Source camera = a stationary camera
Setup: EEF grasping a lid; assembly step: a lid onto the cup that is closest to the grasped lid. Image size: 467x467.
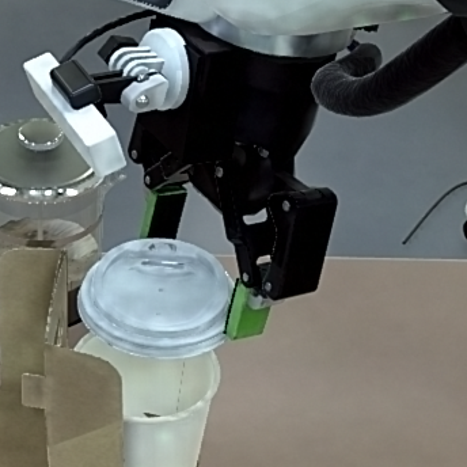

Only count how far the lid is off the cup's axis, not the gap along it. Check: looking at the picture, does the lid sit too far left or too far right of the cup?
Too far right

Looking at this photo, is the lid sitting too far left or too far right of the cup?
It's sitting too far right.

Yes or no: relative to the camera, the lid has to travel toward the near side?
Yes

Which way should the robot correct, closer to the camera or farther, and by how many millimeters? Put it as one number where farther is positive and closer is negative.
-4.4 mm

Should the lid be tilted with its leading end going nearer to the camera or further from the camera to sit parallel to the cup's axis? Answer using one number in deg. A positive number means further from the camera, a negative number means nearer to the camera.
0
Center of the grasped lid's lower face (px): [159, 304]
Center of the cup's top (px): [143, 366]
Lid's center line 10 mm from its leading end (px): [160, 290]
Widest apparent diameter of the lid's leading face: 164 px
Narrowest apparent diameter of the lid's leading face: 105 px
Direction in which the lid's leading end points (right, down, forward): [-0.02, 0.77, 0.64]
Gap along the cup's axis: 44.4 mm
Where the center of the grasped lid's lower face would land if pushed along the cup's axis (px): [155, 362]
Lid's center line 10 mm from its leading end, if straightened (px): [160, 290]
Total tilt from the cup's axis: 1 deg
